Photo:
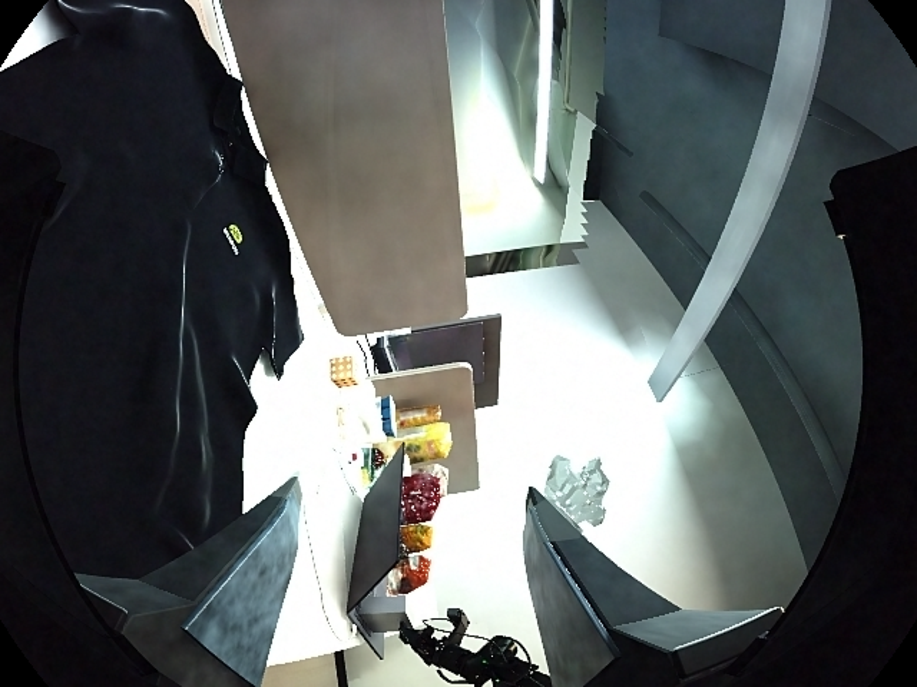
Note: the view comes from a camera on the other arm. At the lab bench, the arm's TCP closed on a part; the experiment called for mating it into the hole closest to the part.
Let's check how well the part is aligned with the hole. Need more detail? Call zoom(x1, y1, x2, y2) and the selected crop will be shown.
zoom(320, 537, 470, 687)
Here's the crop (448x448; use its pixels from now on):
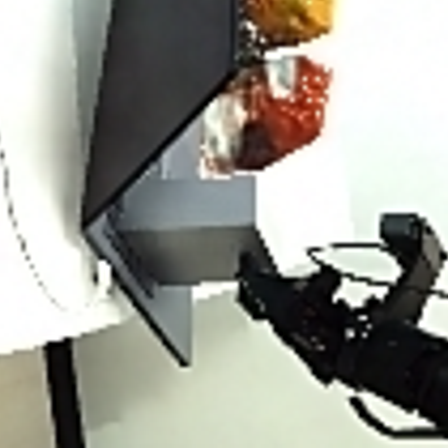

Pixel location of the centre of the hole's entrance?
(241, 255)

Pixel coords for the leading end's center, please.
(255, 264)

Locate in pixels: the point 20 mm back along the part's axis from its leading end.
(253, 287)

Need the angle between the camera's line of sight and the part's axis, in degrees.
63

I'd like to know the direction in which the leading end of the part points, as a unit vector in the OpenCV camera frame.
[-0.03, -0.33, 0.95]

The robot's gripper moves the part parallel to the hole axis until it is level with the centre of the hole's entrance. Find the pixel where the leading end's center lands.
(255, 260)

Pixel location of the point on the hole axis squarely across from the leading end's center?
(241, 259)

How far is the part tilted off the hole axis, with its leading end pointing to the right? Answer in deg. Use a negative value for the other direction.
4

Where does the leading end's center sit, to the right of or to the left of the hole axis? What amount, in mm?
Hard to tell from this view: probably between 1.0 mm right and 14.0 mm right. A closer look or another angle would help.

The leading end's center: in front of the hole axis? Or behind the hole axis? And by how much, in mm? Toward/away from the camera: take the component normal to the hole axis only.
Can't tell exactly from this view: somewhere between 11.0 mm in front and 18.0 mm behind. I'd look again from closer, or from another side.

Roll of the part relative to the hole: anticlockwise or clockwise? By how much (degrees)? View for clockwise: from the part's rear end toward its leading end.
Unclear from this view: probably between 8° clockwise and 28° anticlockwise. A closer look or another angle would help.

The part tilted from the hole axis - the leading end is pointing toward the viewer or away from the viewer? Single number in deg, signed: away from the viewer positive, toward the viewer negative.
-1
